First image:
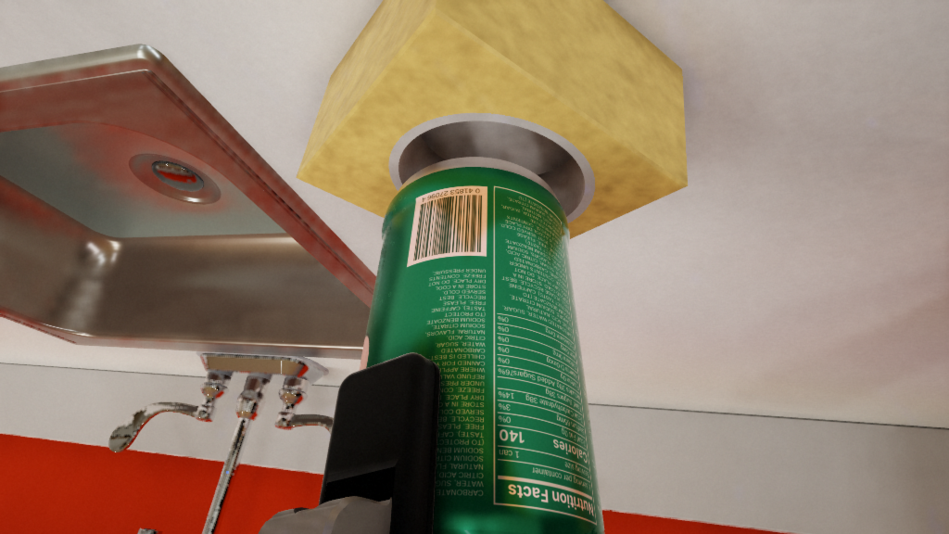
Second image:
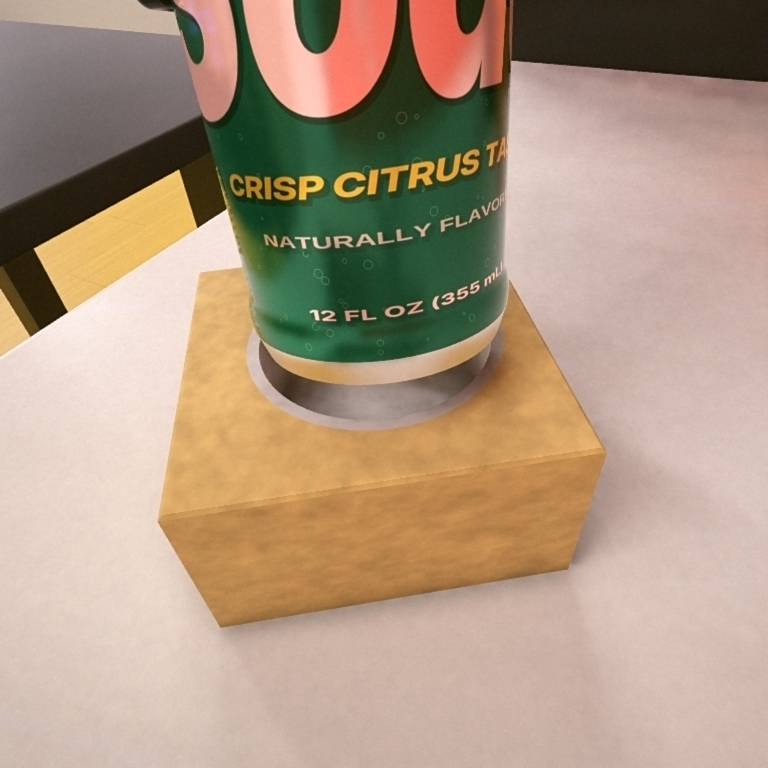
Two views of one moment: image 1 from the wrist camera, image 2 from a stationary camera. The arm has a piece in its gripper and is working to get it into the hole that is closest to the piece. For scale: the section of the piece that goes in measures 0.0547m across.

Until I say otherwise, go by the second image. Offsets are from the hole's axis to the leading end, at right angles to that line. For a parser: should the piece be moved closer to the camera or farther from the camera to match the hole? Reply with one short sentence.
It should be moved farther from the camera.

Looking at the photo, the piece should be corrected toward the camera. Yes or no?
No

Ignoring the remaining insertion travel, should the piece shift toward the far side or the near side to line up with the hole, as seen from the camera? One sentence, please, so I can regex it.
It should shift toward the far side.

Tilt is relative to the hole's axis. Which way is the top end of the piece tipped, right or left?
It's tipped left.

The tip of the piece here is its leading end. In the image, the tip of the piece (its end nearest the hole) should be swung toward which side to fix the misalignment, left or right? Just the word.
left

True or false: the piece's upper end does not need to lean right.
false

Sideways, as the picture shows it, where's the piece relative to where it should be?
Too far right

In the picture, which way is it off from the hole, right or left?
right

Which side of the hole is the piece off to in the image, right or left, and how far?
Right, 2.1 mm

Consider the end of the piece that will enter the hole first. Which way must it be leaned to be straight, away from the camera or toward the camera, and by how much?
Away from the camera, 12°
